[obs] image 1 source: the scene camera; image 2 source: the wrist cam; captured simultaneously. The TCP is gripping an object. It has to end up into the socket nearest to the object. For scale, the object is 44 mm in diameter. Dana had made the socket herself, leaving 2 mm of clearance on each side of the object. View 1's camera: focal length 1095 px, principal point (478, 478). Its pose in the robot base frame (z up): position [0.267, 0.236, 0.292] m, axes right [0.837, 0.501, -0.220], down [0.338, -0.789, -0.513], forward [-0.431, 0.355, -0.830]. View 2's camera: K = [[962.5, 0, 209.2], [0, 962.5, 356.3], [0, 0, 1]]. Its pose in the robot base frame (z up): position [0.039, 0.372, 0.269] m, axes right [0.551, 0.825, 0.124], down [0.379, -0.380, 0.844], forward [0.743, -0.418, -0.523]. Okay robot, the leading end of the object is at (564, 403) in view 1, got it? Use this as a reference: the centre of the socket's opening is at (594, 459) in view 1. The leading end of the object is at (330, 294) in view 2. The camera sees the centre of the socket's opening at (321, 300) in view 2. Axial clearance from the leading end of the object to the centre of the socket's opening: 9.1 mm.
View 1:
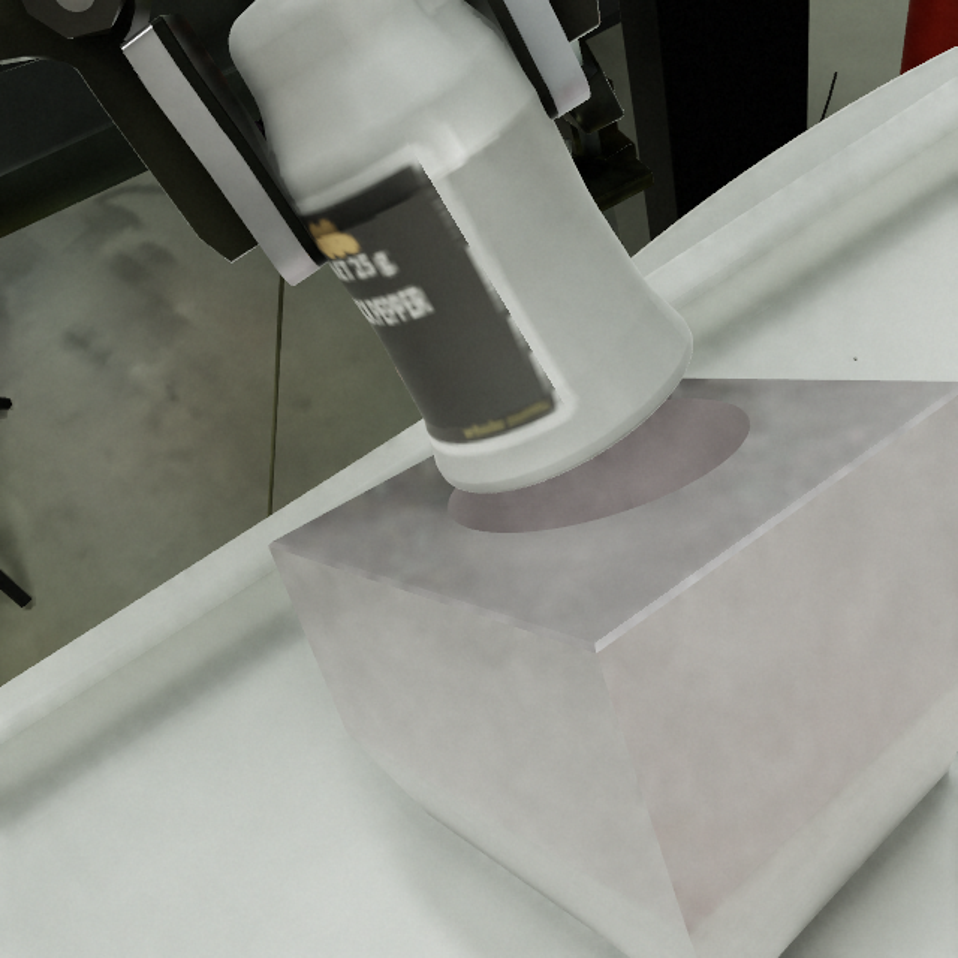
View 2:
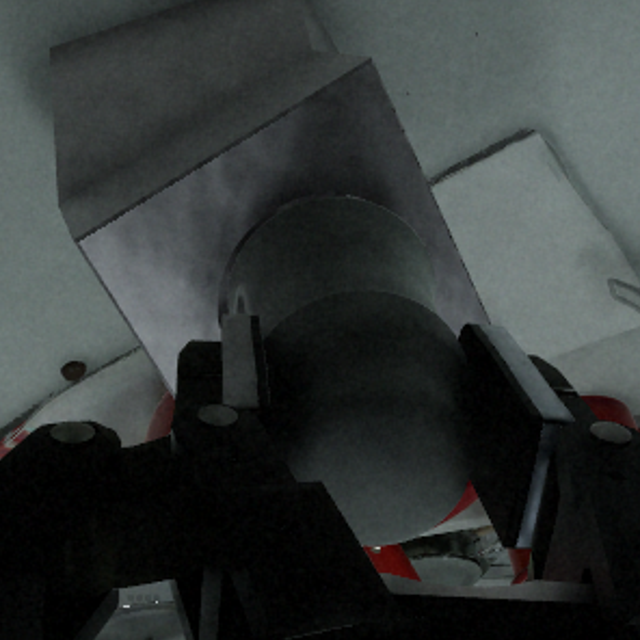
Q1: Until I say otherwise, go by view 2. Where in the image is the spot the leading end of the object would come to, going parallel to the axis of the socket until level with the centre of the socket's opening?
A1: (316, 283)

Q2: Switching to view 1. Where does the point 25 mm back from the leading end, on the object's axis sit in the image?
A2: (484, 268)

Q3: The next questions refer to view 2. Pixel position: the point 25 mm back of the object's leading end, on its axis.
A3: (344, 346)

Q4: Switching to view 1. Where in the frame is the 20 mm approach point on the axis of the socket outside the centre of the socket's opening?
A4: (557, 338)

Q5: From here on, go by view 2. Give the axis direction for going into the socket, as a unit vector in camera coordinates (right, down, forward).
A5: [-0.23, -0.33, 0.92]

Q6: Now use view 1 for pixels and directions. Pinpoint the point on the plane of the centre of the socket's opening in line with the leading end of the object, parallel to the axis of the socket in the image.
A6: (581, 456)

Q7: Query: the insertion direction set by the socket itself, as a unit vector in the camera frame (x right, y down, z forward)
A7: [0.31, 0.90, 0.31]

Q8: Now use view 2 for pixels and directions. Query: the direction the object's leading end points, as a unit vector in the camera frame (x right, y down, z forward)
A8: [0.01, -0.45, 0.89]

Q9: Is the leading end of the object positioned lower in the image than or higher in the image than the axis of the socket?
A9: Higher

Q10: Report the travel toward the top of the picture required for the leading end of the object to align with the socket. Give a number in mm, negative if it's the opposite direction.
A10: -4.0

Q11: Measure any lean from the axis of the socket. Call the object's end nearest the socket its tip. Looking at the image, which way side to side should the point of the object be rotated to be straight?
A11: Left

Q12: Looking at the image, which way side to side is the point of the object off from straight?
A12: Right

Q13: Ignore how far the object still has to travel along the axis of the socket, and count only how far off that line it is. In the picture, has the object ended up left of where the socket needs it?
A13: Yes

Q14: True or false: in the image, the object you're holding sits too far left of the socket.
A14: True

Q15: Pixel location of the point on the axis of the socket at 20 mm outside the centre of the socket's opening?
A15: (353, 327)

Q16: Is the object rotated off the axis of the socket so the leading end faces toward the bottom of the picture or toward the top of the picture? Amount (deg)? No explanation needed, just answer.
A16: 7 degrees up

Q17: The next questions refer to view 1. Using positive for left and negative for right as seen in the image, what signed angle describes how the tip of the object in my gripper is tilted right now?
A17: -12°

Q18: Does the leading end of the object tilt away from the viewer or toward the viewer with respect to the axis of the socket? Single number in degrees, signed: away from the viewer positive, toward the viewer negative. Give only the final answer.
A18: +9
